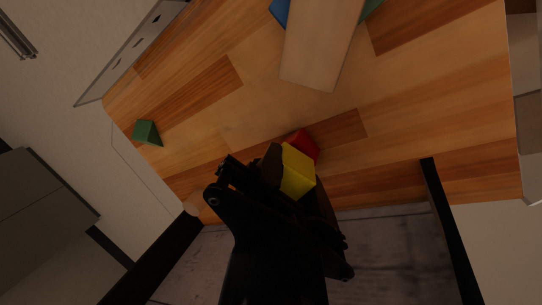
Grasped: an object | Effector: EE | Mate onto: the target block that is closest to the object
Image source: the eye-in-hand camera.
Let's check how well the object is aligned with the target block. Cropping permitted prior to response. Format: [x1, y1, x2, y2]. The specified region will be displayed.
[250, 110, 350, 210]
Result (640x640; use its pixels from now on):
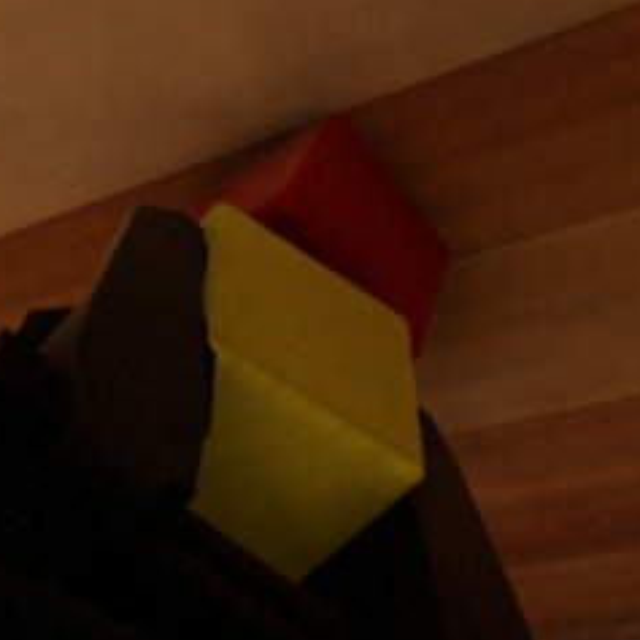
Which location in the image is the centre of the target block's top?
[273, 324]
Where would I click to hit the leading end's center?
[246, 332]
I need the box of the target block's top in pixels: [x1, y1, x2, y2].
[133, 195, 422, 438]
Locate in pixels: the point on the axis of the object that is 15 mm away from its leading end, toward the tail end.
[242, 408]
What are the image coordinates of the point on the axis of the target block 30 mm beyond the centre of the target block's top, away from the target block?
[207, 460]
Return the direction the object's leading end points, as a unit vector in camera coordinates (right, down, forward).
[0.10, -0.57, 0.82]
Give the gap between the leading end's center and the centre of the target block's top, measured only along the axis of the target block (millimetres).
12.6 mm
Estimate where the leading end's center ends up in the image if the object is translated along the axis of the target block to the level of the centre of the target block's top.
[272, 280]
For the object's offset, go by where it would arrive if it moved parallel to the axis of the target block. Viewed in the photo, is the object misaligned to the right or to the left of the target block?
Left
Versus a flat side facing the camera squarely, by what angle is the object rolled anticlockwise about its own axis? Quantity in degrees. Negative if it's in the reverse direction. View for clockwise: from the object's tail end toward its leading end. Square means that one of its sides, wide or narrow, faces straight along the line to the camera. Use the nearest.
-35
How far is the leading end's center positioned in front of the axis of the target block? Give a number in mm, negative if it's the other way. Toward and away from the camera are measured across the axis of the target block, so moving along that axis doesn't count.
6.6
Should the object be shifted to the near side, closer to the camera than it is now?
No
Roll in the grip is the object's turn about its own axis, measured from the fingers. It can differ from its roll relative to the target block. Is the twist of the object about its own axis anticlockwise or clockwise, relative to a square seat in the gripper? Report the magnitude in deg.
Anticlockwise, 6 degrees
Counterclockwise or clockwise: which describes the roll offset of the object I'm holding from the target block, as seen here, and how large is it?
Counterclockwise, 13°.
